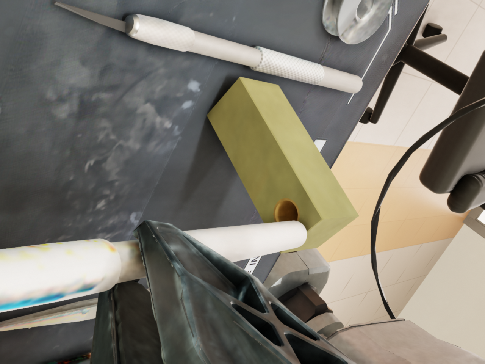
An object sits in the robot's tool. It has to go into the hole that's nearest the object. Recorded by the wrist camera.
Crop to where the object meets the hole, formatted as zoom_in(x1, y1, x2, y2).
zoom_in(210, 150, 370, 310)
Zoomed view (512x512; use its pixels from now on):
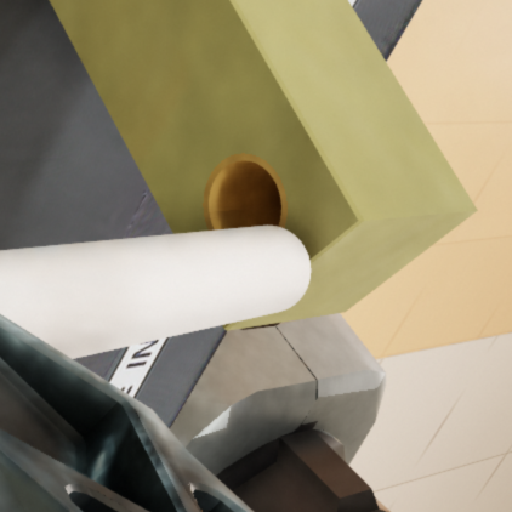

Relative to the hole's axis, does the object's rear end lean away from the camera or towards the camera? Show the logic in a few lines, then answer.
If it were straight, the object would be seen about 37° from end-on
It's seen about 21° from end-on
Its rear end leans 37 - 21 = 16° towards the camera, so its leading end points away from the camera
Answer: towards

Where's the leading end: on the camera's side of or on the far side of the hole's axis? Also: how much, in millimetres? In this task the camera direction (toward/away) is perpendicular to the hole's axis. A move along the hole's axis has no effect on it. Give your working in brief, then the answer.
Leading end at [270, 268], hole at [244, 206]
Gap along the axis ≈ 2.2 mm
Pushed straight in, it lands at [283, 267]
Its miss has a component of 33.2 px towards the camera
Scale that way ≈ 8.15 px/mm
Offset = 33.2 / 8.15 = 4.1 mm
Answer: 4.1 mm to the camera's side
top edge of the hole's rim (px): [239, 160]
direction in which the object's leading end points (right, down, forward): [0.43, 0.03, 0.90]
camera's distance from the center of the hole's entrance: 17.3 cm
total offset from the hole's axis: 7.5 mm
